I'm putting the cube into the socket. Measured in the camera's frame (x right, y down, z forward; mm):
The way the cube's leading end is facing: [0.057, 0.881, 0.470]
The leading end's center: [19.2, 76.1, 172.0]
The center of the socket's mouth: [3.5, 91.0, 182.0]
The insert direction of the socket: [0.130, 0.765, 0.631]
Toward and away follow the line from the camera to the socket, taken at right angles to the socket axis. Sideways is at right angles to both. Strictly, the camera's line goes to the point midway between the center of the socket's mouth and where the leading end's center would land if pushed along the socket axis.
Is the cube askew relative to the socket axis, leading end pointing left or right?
left
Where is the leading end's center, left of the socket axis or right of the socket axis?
right
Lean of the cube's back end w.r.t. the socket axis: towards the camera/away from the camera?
away
